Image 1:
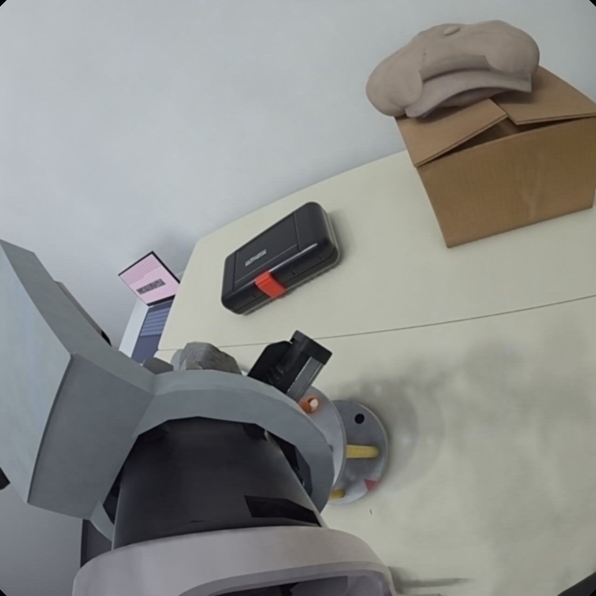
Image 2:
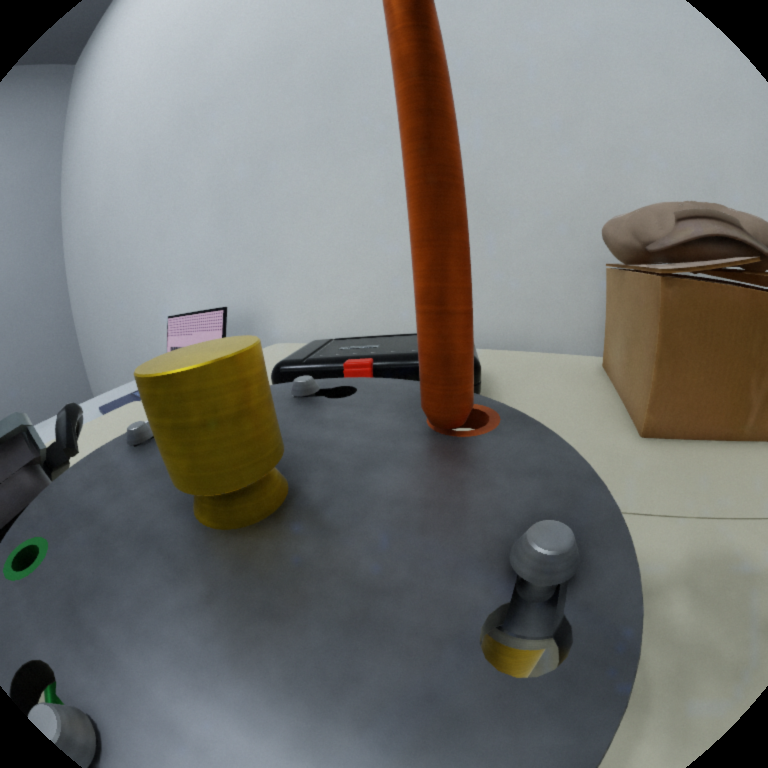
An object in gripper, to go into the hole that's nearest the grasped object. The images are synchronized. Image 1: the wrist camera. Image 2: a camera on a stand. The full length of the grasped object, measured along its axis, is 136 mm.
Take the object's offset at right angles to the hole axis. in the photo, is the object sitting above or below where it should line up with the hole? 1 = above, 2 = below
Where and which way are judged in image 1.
2

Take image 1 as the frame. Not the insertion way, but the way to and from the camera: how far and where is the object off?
1.7 mm too far from the camera
